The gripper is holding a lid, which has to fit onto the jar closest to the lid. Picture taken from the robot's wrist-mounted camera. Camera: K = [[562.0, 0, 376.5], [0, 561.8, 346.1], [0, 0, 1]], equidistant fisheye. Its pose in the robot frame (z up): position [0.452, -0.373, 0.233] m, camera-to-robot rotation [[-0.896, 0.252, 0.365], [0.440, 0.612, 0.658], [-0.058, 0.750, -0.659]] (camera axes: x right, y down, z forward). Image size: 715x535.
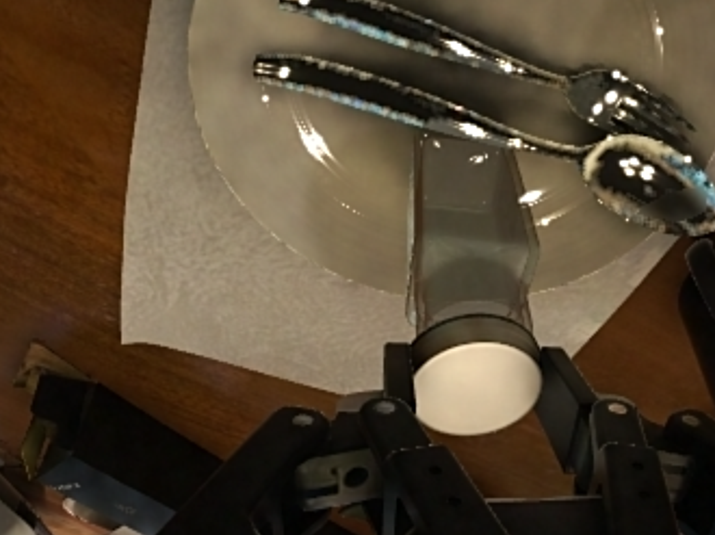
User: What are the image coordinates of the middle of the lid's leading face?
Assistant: x=471, y=366
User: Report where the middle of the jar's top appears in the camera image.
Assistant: x=474, y=336
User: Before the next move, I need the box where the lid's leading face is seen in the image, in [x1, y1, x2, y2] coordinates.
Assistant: [400, 311, 540, 412]
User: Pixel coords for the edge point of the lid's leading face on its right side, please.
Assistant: x=539, y=357
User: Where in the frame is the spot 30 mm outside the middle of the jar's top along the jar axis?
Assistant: x=480, y=415
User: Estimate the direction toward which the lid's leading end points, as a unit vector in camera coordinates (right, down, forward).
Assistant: [-0.01, -0.68, 0.73]
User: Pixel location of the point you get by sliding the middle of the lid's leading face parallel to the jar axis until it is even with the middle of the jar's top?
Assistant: x=469, y=344
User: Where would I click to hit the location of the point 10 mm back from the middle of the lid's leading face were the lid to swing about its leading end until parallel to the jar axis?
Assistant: x=472, y=392
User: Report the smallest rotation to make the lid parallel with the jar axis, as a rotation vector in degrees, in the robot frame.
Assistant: [-4, 6, 0]
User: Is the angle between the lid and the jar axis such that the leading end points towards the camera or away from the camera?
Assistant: away
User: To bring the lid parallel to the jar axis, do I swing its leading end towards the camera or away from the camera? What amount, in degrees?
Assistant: 5.2 degrees towards
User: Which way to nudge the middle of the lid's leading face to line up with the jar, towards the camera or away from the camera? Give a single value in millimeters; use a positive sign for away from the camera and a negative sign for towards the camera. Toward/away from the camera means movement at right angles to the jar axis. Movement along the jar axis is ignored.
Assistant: -4
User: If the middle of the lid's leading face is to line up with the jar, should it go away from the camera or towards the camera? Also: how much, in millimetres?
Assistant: 4 mm towards
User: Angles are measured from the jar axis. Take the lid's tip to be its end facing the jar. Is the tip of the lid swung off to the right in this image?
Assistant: No.
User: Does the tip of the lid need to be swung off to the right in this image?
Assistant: Yes.
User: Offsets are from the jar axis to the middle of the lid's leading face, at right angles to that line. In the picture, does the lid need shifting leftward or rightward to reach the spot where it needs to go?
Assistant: It needs shifting rightward.
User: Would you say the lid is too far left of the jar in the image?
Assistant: Yes
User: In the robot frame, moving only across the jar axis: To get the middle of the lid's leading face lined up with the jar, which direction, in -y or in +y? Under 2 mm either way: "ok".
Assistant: -y
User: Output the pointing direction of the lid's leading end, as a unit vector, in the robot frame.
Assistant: [0.10, 0.06, -0.99]
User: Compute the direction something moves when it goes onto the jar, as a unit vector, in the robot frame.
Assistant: [0.00, 0.00, -1.00]
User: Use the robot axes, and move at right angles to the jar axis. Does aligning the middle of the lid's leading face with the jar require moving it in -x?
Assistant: yes
